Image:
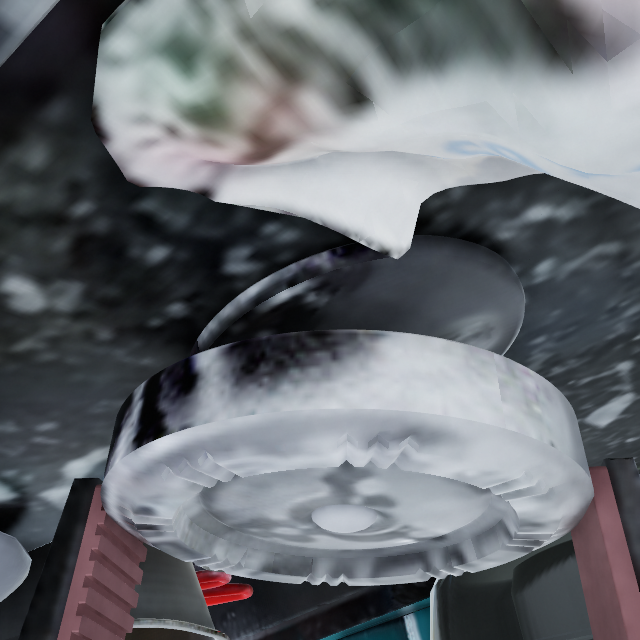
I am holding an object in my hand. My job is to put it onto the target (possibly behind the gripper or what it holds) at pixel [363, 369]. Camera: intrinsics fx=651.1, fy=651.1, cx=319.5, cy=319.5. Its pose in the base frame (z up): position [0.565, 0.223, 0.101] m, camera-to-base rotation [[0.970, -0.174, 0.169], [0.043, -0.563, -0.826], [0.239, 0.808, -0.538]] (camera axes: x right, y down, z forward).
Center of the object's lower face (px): (343,454)
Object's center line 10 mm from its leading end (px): (344,510)
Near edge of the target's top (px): (339,271)
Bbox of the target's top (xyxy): [192, 258, 527, 446]
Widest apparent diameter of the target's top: 347 px
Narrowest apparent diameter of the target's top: 163 px
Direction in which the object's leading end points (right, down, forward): [0.01, -0.81, 0.58]
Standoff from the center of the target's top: 19.7 mm
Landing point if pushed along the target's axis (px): (317,359)
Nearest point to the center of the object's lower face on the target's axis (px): (392,458)
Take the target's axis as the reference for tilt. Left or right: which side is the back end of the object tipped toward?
Left
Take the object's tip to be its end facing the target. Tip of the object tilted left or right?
Right
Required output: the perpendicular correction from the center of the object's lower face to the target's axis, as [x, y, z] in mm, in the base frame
[10.0, -7.6, 0.0]
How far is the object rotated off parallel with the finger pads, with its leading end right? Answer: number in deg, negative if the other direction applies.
0
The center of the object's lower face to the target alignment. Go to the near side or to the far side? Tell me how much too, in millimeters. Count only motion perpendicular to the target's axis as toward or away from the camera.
9.6 mm to the far side
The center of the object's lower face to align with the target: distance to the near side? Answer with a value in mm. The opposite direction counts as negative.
-9.6
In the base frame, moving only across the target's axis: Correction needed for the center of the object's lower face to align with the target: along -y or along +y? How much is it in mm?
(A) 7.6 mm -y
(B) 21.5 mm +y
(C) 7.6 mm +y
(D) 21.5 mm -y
A
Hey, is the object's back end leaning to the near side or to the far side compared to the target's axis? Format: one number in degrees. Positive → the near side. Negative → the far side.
+4
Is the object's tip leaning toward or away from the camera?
It's leaning away from the camera.
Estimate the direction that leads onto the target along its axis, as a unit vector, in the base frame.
[0.00, 0.00, -1.00]
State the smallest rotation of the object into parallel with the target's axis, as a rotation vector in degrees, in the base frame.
[1, 15, 0]
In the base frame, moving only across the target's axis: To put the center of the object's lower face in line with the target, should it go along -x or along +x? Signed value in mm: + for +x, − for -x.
+10.0
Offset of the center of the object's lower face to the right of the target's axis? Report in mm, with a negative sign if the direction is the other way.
-8.2
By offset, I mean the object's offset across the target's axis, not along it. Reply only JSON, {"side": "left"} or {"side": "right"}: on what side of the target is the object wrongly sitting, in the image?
{"side": "left"}
